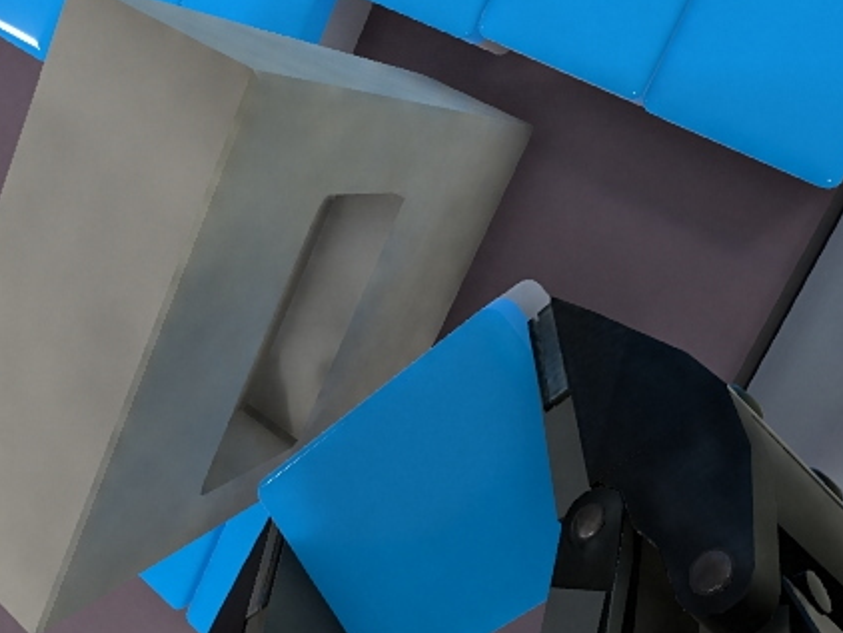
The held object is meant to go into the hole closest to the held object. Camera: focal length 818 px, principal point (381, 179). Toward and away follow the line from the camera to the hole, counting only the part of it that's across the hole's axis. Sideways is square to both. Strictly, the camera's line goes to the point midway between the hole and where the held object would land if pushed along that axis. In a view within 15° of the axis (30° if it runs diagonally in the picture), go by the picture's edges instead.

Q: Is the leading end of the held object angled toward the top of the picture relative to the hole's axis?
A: Yes
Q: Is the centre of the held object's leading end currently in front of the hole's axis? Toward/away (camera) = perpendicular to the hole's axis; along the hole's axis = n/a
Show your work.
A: Leading end at (394, 378), hole at (307, 337)
Gap along the axis ≈ 15.2 mm
Pushed straight in, it lands at (322, 330)
Its miss has a component of 8.8 px away from the viewer
Scale that way ≈ 2.25 px/mm
Offset = 8.8 / 2.25 = 3.9 mm
Final answer: No
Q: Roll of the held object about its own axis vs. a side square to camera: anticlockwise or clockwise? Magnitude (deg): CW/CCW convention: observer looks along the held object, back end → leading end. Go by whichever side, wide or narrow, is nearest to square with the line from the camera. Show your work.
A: Across its leading end, its midline runs from (290, 459) to (512, 287)
Square to the camera, that would run from (266, 476) to (516, 285)
So it's rolled about 27° anticlockwise
Final answer: 27° anticlockwise
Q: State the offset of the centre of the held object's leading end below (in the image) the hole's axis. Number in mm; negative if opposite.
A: -2.2
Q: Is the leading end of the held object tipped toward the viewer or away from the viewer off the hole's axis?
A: Toward
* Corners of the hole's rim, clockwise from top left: (323, 195), (407, 192), (295, 445), (195, 499)
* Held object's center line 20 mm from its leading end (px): (470, 483)
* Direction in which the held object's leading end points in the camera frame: [-0.60, -0.78, 0.21]
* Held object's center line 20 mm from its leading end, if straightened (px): (500, 448)
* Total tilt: 25°
